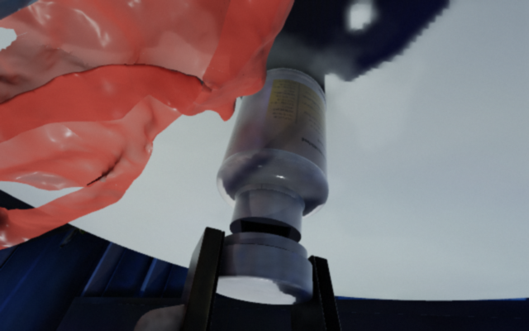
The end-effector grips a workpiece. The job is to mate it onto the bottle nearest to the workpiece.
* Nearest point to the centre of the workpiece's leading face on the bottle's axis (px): (262, 253)

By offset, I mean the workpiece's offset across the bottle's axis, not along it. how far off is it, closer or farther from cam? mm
closer, 3 mm

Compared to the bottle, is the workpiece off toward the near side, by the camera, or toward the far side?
Toward the near side, 3 mm.
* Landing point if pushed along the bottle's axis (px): (265, 231)
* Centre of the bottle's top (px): (264, 233)
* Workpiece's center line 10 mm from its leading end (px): (259, 276)

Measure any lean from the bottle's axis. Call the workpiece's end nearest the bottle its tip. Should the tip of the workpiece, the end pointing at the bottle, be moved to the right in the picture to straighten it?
Yes
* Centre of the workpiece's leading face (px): (262, 251)
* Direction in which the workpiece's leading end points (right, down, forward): [0.11, -0.77, 0.63]
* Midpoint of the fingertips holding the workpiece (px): (260, 252)
